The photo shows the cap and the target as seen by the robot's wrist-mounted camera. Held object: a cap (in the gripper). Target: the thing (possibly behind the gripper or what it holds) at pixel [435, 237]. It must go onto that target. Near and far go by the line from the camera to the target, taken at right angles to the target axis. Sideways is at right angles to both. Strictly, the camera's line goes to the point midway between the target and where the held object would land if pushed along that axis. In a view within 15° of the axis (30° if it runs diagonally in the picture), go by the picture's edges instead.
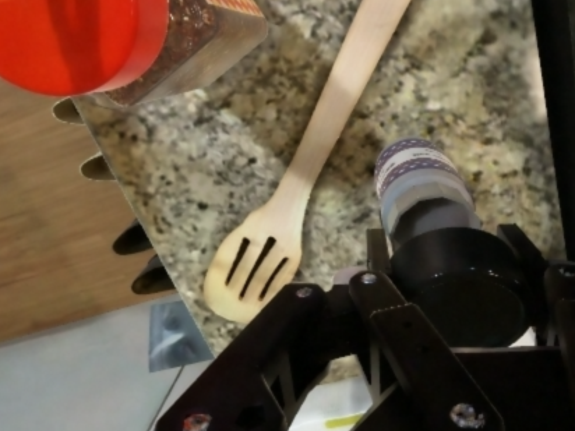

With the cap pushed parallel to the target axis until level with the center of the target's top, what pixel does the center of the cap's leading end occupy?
x=432, y=232
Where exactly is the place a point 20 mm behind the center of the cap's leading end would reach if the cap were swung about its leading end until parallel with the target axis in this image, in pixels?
x=460, y=306
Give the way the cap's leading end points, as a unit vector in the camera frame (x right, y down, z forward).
[0.00, -0.65, 0.76]
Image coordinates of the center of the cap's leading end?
x=448, y=274
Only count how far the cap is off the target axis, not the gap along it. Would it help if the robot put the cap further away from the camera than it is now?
Yes
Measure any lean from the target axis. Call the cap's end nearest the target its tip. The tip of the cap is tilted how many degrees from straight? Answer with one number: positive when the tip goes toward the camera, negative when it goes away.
+15°
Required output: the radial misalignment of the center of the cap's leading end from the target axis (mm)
3 mm
